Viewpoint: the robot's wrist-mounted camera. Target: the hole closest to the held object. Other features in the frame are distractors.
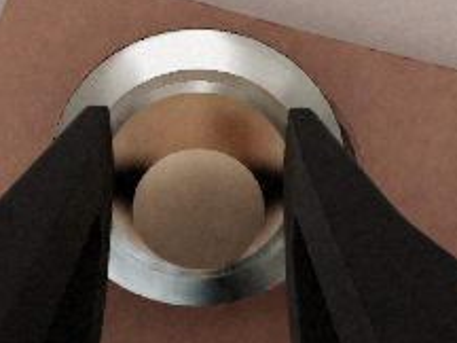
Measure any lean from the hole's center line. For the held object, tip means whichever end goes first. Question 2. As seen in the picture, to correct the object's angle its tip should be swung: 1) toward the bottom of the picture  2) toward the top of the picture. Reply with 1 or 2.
1
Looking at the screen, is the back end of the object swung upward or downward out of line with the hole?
downward
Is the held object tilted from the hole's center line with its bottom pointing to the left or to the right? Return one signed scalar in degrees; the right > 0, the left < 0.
-6
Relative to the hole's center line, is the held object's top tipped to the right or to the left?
right
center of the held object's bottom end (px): [197, 170]
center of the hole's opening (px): [248, 178]
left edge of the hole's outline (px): [132, 179]
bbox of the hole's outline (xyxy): [133, 67, 364, 291]
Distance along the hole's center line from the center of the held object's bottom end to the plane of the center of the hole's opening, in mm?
Hard to tell when looking along the axis: roughly 35 to 53 mm. A side view would settle it.
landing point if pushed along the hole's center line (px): [217, 181]
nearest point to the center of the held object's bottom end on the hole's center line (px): [238, 167]
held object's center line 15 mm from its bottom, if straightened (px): [187, 164]
